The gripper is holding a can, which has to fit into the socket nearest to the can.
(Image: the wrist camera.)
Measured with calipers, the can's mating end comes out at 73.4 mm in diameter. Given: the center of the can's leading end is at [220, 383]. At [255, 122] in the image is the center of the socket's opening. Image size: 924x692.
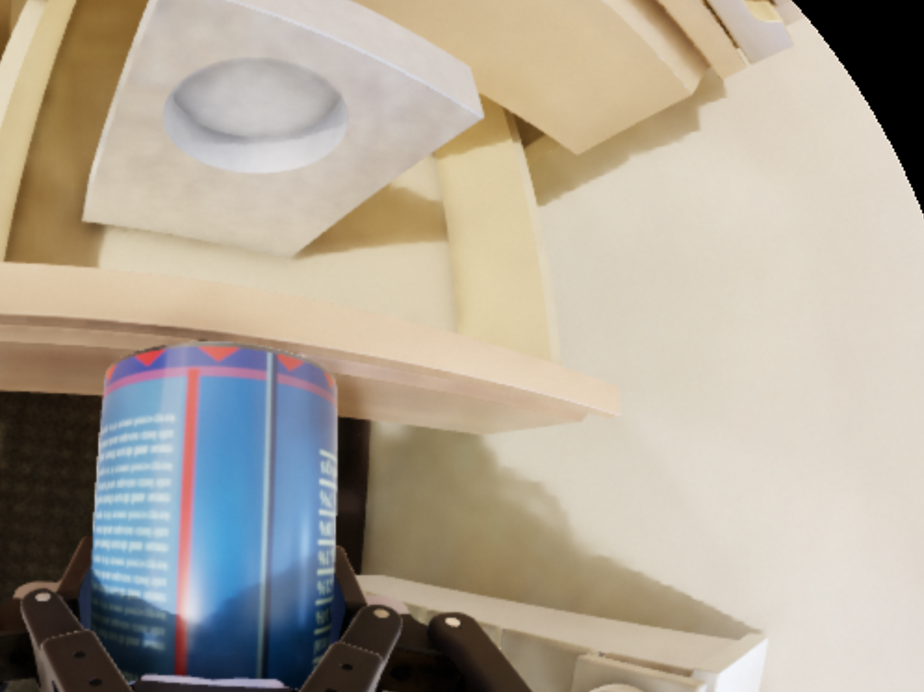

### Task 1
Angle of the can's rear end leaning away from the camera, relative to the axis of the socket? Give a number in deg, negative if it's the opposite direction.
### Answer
-5
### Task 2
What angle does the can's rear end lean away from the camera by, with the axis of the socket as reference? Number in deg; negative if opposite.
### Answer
-5
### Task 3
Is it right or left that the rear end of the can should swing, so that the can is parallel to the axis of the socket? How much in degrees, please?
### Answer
Right, 1°
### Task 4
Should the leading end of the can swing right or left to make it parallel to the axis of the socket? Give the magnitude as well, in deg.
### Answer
Left, 1°
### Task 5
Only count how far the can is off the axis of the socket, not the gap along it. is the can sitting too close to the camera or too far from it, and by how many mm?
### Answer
too close to the camera, 4 mm
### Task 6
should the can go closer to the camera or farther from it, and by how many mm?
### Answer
farther from the camera, 4 mm
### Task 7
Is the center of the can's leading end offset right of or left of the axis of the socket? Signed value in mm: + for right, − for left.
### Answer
-10
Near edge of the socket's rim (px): [259, 57]
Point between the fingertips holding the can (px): [212, 558]
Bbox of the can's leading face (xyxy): [106, 340, 336, 412]
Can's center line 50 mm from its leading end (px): [214, 541]
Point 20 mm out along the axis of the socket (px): [255, 158]
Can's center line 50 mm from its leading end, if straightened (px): [216, 540]
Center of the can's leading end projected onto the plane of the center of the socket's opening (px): [230, 114]
